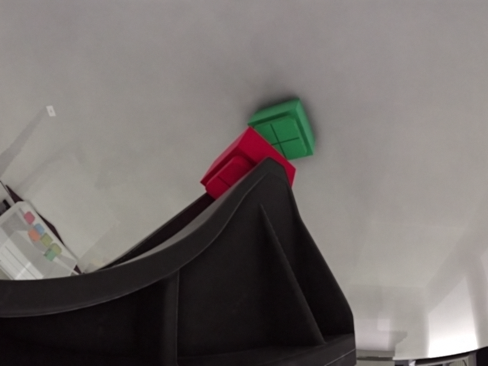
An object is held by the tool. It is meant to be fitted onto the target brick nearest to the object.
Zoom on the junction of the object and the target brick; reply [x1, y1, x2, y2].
[210, 90, 350, 230]
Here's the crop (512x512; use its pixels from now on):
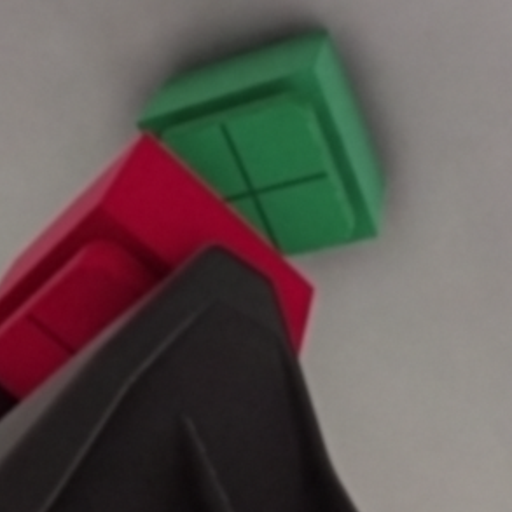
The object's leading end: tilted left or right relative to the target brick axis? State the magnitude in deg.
0°
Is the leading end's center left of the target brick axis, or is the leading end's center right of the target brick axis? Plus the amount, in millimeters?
left, 8.2 mm
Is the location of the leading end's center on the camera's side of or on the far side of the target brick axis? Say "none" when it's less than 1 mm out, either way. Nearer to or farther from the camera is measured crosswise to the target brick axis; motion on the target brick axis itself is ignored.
far side
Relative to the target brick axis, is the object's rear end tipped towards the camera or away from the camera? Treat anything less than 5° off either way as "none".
none
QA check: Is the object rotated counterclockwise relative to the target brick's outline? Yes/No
Yes
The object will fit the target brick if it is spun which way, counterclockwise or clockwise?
clockwise
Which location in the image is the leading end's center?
[158, 272]
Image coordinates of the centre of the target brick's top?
[252, 193]
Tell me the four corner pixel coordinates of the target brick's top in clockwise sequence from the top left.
[146, 144], [300, 98], [357, 243], [210, 276]
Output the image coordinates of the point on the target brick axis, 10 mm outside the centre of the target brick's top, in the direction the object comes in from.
[240, 224]
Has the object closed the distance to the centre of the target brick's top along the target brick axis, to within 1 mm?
no
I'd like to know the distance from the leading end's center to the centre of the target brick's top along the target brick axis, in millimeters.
24.3 mm
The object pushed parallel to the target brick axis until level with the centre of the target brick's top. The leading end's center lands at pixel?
[198, 190]
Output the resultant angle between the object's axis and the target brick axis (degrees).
1°
